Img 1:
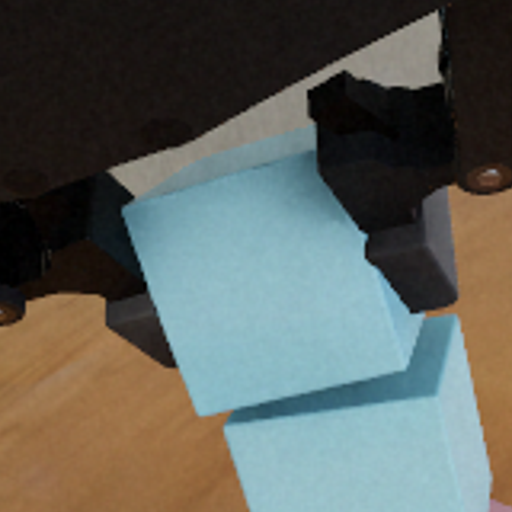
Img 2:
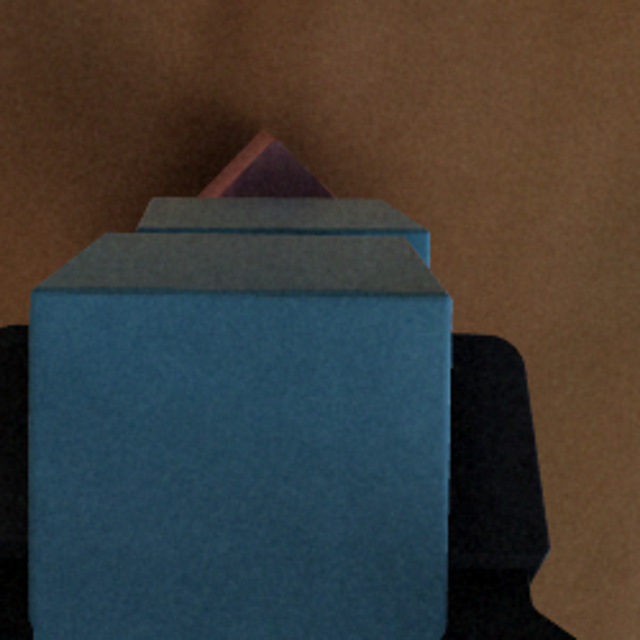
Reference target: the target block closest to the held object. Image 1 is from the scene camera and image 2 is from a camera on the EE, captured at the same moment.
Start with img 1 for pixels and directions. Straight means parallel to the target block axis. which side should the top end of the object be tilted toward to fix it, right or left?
right
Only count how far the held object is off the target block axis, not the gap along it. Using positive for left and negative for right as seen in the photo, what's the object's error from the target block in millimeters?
+3.0 mm
